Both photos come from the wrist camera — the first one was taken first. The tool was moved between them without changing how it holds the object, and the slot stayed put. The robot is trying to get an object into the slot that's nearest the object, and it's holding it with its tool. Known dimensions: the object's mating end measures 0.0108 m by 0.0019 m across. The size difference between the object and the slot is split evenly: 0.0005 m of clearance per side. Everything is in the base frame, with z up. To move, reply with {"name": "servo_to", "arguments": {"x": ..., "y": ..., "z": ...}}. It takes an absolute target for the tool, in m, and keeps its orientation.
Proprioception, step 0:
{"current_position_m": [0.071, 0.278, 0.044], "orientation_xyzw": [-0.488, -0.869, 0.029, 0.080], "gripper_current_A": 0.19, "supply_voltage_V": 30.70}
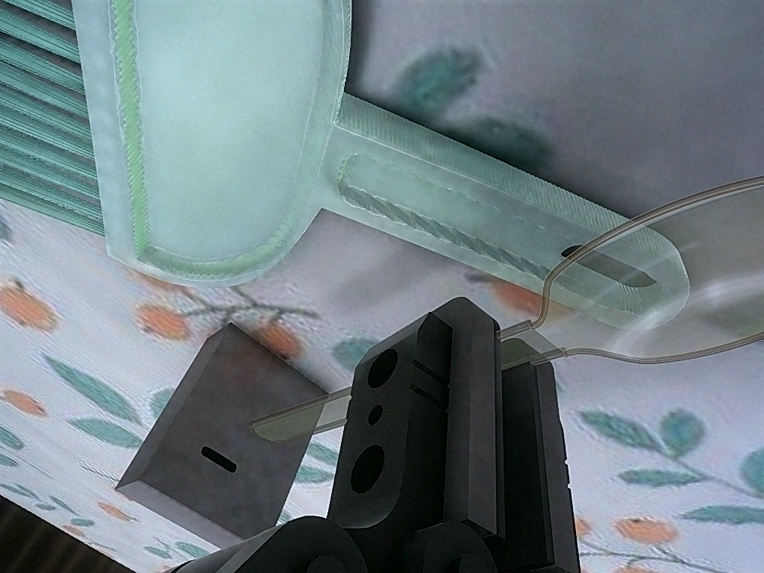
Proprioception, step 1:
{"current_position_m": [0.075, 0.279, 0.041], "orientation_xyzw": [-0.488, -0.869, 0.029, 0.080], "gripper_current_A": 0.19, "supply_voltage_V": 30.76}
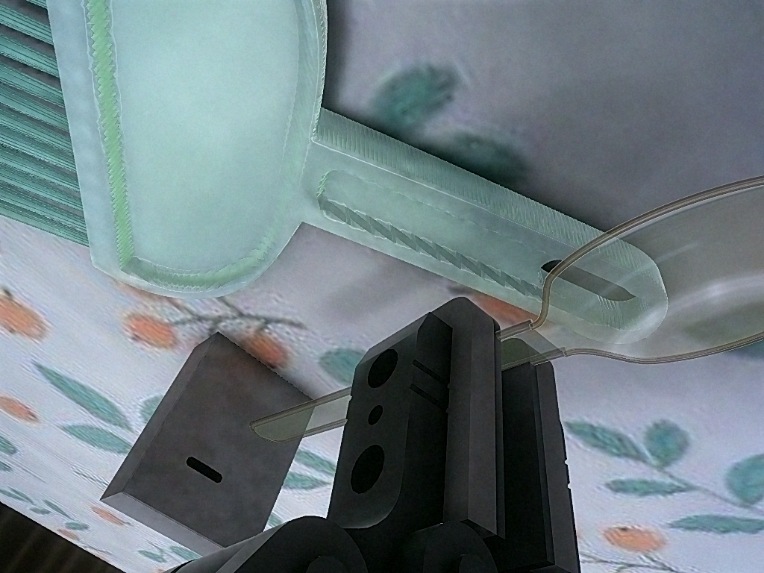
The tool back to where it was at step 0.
{"name": "servo_to", "arguments": {"x": 0.071, "y": 0.278, "z": 0.044}}

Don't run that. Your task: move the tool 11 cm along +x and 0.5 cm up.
{"name": "servo_to", "arguments": {"x": 0.185, "y": 0.279, "z": 0.046}}
